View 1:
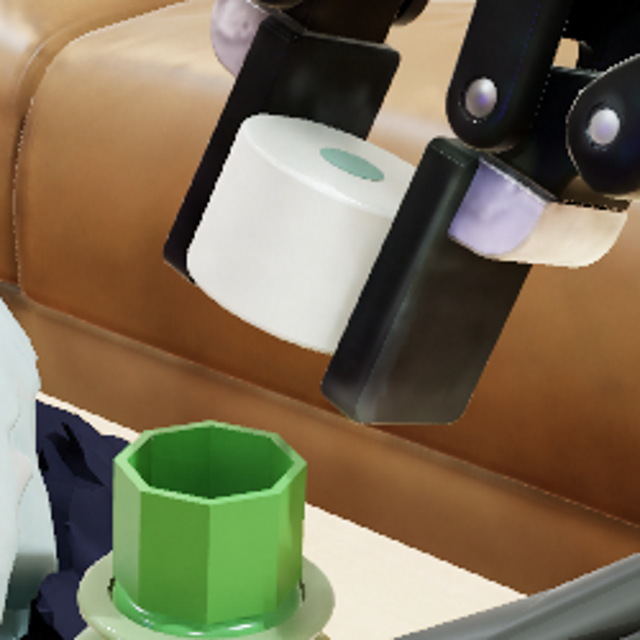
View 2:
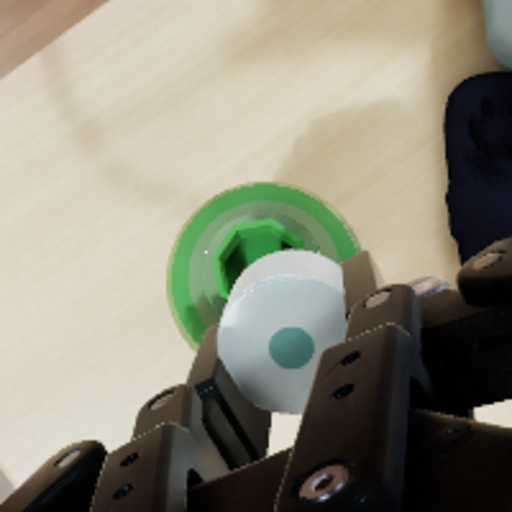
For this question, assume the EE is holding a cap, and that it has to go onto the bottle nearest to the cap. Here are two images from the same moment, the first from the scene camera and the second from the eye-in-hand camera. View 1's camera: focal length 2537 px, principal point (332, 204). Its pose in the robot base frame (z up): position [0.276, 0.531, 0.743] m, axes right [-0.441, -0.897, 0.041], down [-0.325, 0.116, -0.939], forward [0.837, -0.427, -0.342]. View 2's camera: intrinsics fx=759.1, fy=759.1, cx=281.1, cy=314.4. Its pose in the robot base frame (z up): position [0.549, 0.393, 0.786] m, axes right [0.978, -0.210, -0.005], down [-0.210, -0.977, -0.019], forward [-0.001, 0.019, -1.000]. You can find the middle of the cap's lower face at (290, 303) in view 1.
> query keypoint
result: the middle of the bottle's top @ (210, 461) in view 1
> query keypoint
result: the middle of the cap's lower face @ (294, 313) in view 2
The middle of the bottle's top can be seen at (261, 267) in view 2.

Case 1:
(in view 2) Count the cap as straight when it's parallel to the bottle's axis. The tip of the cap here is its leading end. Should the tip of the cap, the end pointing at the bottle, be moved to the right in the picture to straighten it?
No

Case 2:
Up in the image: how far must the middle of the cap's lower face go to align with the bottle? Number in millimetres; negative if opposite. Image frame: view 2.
+11.9

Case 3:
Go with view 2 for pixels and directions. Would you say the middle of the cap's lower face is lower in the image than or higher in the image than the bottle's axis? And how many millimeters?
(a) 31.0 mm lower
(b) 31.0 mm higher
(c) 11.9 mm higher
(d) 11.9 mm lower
d

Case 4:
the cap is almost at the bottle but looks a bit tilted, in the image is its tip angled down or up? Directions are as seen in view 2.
its tip is angled up.

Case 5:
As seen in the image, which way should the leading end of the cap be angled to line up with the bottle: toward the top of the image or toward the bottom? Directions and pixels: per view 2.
bottom
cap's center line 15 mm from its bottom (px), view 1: (335, 202)
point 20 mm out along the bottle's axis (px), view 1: (214, 318)
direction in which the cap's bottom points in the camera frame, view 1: [-0.39, 0.88, 0.28]
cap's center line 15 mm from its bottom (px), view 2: (292, 337)
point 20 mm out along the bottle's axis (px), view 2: (258, 259)
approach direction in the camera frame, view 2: [0.00, 0.02, 1.00]
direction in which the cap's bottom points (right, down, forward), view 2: [0.05, -0.33, 0.94]
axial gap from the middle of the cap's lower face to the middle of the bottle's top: 18.0 mm
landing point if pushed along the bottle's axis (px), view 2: (293, 315)
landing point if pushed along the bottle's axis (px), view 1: (286, 428)

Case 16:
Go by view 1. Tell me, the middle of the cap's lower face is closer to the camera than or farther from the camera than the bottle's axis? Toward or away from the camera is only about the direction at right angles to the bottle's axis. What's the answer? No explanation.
farther

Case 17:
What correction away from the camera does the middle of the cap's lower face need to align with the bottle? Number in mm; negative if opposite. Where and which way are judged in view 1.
-10.5
